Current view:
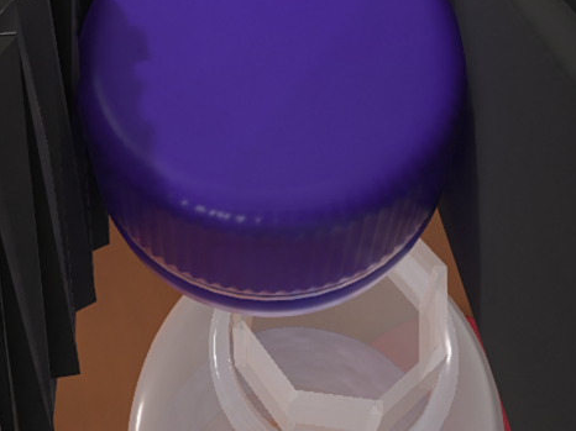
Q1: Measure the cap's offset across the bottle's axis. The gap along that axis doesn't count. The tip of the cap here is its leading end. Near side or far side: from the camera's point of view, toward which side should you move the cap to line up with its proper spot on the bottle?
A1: Near side
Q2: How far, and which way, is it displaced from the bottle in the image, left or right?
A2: 9 mm left
